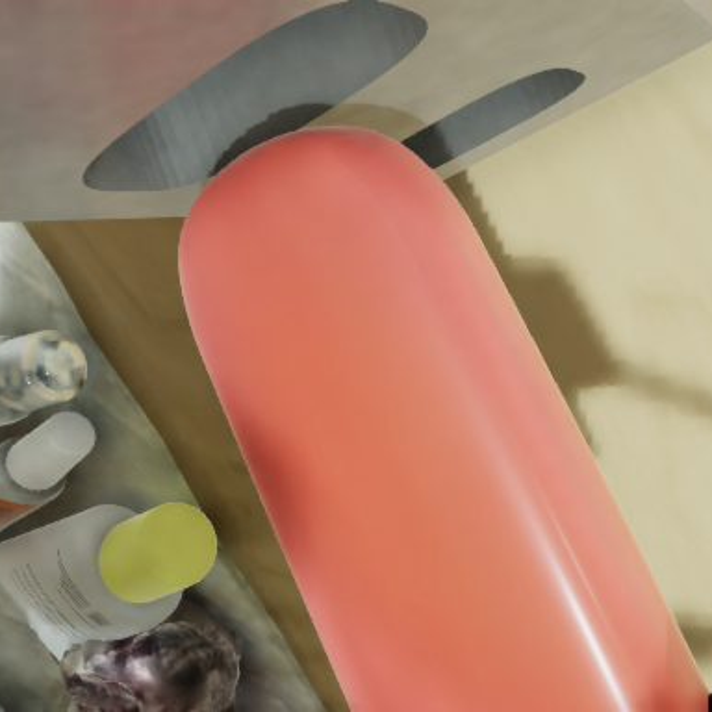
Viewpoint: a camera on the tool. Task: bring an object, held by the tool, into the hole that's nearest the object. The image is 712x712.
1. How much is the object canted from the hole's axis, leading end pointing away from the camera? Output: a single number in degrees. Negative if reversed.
-5
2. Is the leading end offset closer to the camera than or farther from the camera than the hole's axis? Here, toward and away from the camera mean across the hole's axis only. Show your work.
Leading end at (265, 149), hole at (248, 110)
Gap along the axis ≈ 3.0 mm
Pushed straight in, it lands at (255, 122)
Its miss has a component of 13.4 px farther from the camera
Scale that way ≈ 3.52 px/mm
Offset = 13.4 / 3.52 = 3.8 mm
Answer: farther
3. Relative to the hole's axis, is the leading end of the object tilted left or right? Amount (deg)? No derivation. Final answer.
left, 5°
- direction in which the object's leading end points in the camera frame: [-0.41, -0.91, -0.09]
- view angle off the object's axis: 77°
